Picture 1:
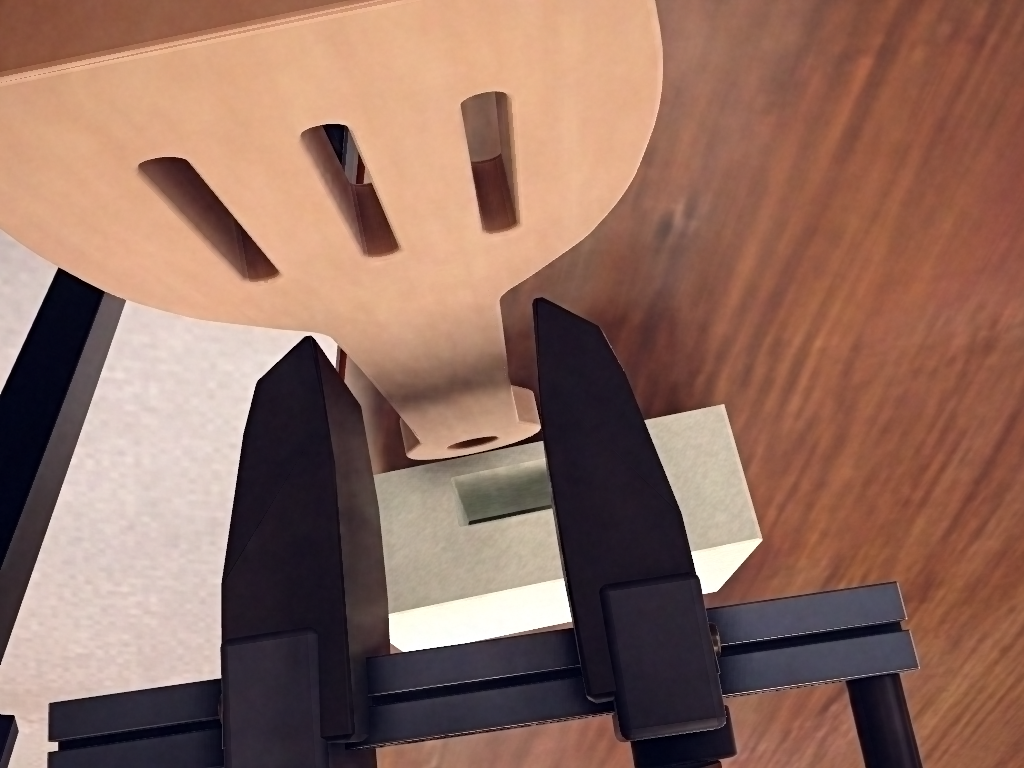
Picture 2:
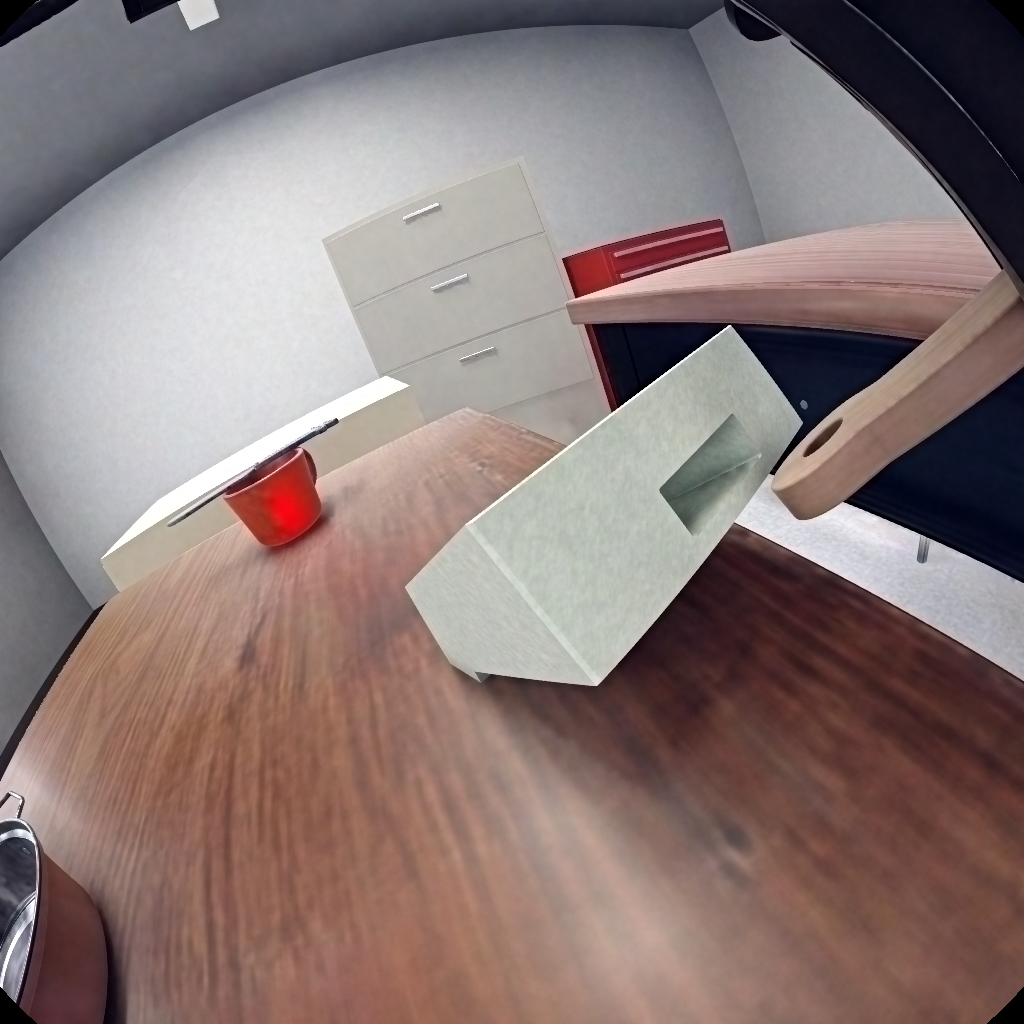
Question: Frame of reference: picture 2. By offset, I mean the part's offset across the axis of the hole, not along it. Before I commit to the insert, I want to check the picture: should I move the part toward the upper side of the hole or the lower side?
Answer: Move it toward the upper side in the picture.
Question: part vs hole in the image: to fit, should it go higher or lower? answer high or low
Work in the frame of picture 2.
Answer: high
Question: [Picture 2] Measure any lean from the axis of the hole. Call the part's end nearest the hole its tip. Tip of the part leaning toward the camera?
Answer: No
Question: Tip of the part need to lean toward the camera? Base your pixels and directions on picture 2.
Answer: Yes
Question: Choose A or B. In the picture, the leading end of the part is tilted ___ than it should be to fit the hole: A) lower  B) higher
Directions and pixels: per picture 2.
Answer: A
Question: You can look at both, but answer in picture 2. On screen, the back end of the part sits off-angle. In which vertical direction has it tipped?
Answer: Up
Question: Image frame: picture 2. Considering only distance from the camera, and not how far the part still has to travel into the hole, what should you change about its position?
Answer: Move it closer to the camera
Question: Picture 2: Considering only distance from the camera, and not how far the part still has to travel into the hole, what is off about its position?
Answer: It is too far from the camera
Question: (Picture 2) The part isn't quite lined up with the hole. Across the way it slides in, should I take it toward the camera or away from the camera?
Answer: toward
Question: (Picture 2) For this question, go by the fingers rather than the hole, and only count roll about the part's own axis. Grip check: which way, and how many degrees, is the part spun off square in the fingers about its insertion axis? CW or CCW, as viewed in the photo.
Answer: CCW 4°
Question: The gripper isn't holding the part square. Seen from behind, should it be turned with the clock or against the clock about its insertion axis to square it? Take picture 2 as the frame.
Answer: It should be turned with the clock.
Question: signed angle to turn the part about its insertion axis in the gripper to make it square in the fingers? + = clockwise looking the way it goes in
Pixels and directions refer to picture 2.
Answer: +4°
